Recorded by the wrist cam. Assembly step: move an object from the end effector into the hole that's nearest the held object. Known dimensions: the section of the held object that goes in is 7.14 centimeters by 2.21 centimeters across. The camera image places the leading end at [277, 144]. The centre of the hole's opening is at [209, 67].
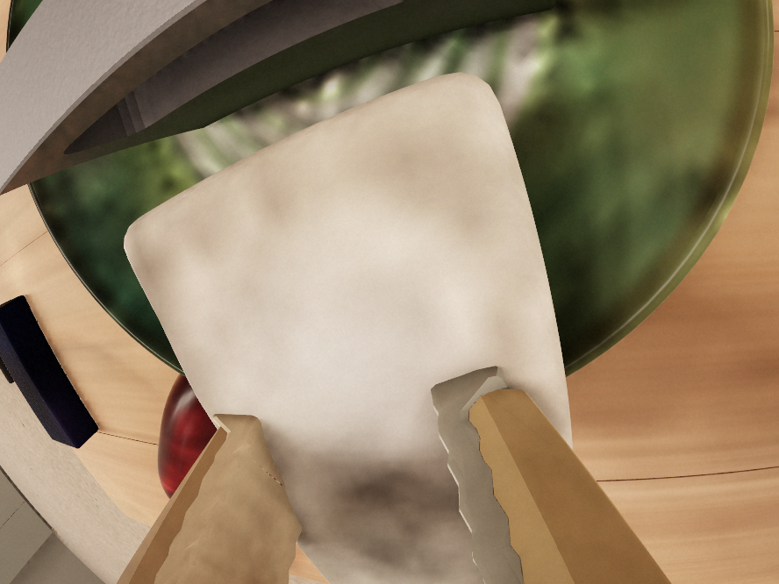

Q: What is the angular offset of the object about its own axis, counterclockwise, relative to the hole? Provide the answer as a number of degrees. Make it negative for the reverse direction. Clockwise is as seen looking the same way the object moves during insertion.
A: -7.8
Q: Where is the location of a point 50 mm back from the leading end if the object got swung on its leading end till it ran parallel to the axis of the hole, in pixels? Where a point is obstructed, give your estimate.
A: [365, 388]
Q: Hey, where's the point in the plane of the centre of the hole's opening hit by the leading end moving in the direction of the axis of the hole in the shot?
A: [246, 53]
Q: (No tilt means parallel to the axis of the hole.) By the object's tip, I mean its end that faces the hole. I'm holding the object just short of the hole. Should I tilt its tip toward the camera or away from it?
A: Toward the camera.
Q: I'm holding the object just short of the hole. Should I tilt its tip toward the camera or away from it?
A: Toward the camera.
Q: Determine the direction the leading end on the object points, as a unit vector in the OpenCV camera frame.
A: [-0.34, -0.88, -0.34]
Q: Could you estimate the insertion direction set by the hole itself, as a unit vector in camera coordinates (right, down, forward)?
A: [-0.28, -0.85, -0.44]
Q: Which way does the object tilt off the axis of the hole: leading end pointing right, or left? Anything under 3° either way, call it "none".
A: none
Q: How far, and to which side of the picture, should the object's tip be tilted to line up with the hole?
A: 1.6° to the right
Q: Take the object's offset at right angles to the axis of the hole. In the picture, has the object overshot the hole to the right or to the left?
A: It has overshot to the right.
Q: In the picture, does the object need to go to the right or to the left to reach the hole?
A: It needs to go to the left.
